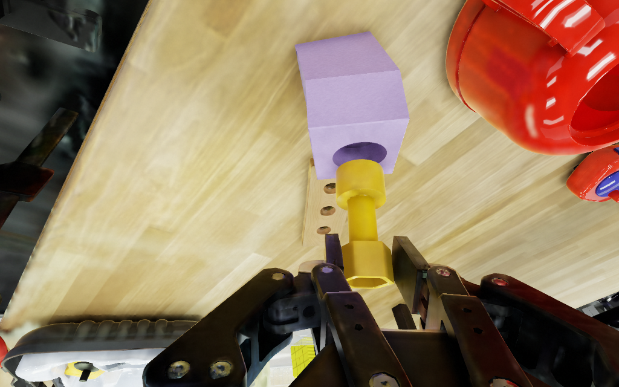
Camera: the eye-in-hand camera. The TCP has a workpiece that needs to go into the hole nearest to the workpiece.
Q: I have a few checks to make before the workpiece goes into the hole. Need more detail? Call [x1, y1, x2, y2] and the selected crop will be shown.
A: [220, 100, 470, 350]
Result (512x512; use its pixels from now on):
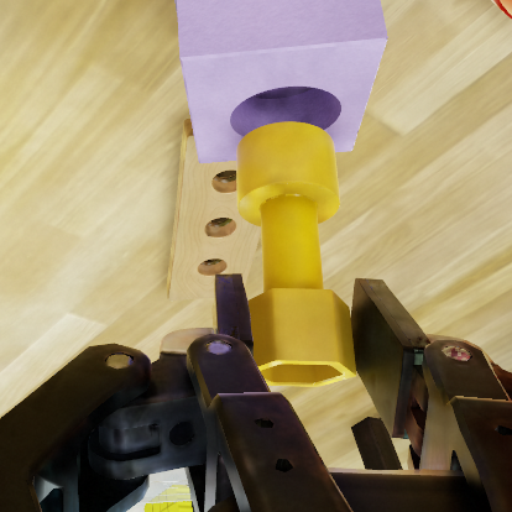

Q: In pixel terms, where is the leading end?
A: x=284, y=149

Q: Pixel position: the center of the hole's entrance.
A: x=285, y=116

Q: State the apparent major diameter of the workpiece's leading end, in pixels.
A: 98

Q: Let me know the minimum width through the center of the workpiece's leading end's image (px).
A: 53

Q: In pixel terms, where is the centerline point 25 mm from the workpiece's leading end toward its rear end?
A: x=289, y=225

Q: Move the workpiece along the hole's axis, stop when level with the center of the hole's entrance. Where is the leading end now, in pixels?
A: x=283, y=142

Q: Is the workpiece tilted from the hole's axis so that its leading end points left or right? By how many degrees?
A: 3° right

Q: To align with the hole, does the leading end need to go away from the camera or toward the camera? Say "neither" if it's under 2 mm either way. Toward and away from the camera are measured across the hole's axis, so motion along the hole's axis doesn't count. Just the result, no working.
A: toward

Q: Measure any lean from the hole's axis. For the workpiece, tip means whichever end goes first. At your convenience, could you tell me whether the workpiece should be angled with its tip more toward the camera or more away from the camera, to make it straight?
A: Toward

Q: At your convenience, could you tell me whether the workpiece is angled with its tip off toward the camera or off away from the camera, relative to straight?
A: Away

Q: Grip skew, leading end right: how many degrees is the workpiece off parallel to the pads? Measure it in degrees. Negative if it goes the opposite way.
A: 0

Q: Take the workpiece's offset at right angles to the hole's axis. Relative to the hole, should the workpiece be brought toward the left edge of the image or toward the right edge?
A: It should be brought toward the right edge.

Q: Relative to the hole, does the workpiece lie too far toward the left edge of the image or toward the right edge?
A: It lies too far toward the left edge.
